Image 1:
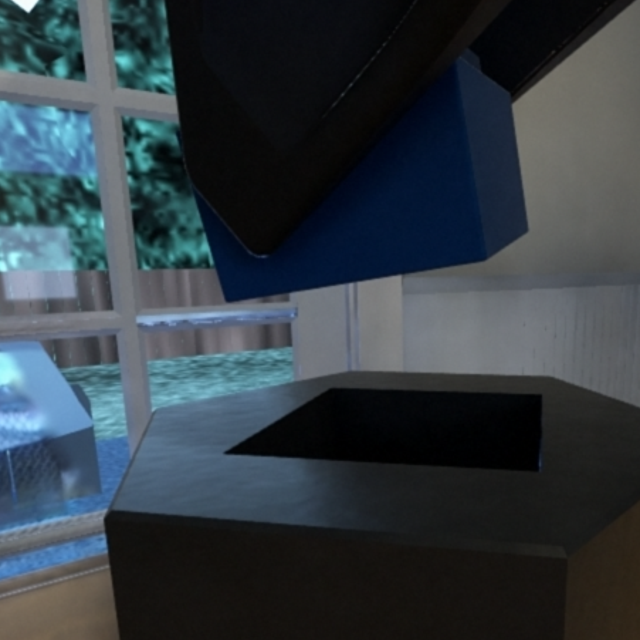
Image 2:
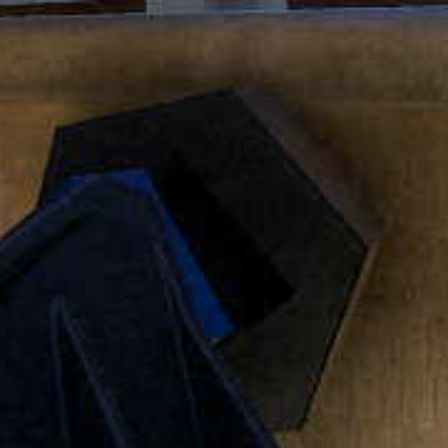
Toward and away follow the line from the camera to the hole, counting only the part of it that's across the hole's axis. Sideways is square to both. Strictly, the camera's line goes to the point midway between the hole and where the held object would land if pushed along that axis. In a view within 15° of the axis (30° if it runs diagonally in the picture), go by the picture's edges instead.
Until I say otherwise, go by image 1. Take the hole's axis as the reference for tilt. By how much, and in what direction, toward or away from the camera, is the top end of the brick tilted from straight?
4° toward the camera
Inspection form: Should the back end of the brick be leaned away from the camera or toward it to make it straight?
The back end should be leaned 4° away from the camera.
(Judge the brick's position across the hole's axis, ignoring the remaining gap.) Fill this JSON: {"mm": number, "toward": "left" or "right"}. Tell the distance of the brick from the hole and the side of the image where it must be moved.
{"mm": 1.7, "toward": "right"}
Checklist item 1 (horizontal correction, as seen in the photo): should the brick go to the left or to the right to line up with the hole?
Right
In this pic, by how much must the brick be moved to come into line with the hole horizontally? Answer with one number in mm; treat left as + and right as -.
-1.7 mm
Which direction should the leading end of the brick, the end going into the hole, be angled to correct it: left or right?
left
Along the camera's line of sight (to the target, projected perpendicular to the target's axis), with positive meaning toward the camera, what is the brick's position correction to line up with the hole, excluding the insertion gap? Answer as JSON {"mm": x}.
{"mm": 1.7}
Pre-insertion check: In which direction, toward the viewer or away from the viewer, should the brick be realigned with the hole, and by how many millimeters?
Toward the viewer, 1.7 mm
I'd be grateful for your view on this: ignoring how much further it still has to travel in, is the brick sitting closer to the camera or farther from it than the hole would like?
farther
